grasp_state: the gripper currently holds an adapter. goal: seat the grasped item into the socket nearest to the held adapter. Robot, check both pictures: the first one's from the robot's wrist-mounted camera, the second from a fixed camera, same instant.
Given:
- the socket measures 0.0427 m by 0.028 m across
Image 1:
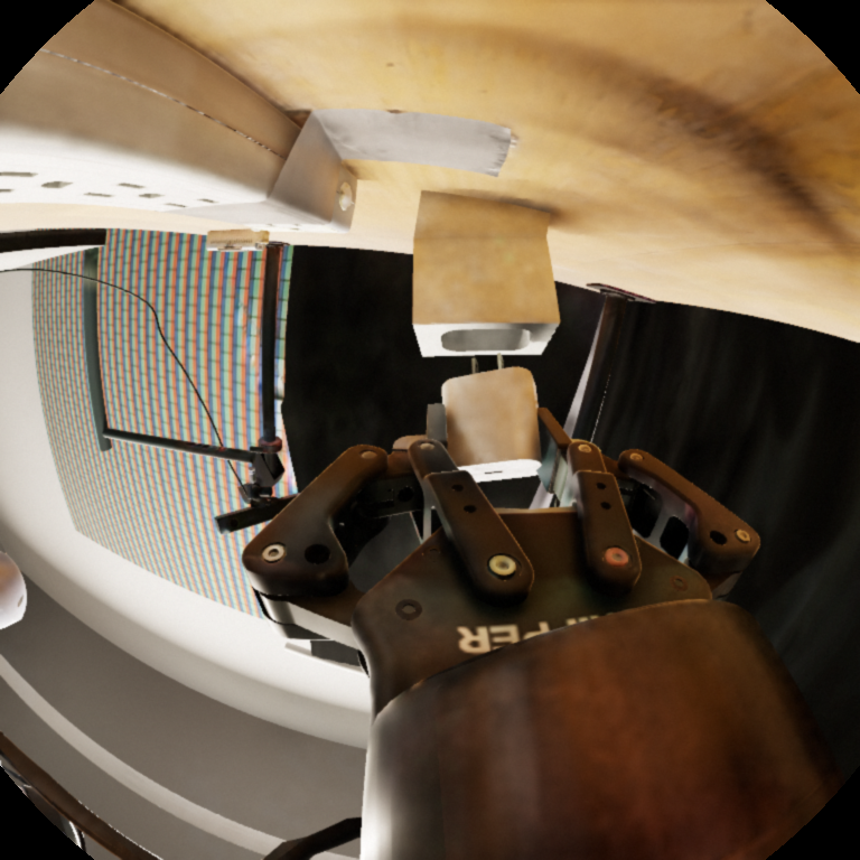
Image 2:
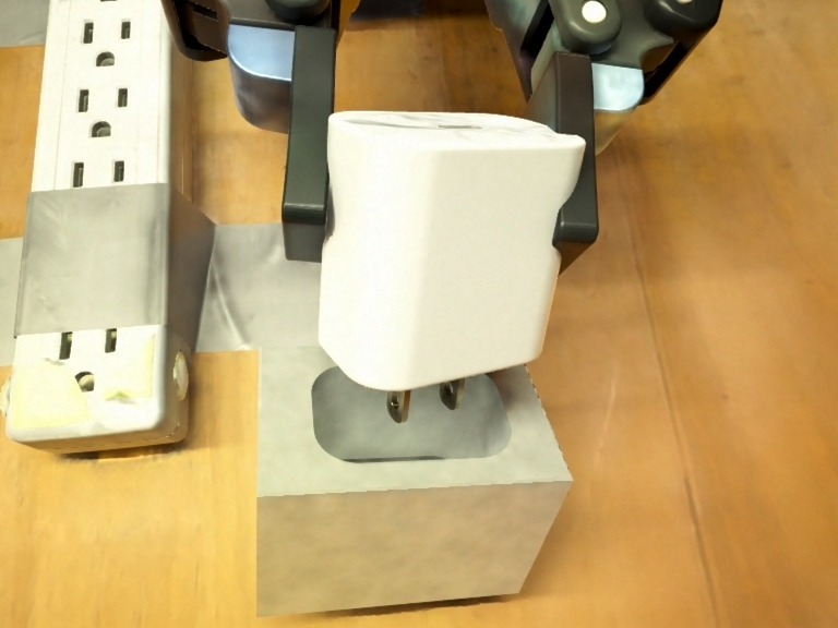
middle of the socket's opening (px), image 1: (486, 340)
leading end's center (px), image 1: (487, 357)
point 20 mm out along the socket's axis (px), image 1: (488, 381)
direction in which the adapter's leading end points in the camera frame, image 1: [0.01, -0.93, 0.38]
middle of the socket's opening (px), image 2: (411, 408)
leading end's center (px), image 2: (423, 412)
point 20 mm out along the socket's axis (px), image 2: (426, 340)
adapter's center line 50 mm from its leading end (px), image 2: (454, 171)
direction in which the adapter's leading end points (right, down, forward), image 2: [-0.11, 0.90, 0.43]
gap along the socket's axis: 6.0 mm
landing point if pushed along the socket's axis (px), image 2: (418, 431)
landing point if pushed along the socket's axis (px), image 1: (486, 345)

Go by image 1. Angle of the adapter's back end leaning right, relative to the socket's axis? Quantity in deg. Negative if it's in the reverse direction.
+1

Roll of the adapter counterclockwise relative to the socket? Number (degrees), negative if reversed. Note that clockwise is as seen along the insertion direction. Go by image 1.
+19

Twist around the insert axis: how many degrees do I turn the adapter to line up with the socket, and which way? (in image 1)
19°, clockwise

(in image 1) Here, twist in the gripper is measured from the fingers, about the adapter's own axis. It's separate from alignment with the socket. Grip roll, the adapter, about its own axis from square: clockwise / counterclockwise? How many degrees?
counterclockwise, 25°

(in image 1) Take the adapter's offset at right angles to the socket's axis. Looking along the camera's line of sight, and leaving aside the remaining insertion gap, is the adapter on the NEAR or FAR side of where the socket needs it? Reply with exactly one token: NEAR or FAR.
FAR

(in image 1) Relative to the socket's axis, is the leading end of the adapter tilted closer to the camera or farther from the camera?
farther

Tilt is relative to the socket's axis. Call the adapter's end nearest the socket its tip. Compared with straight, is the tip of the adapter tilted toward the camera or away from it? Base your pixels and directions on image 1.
The tip is tilted 14° away from the camera.
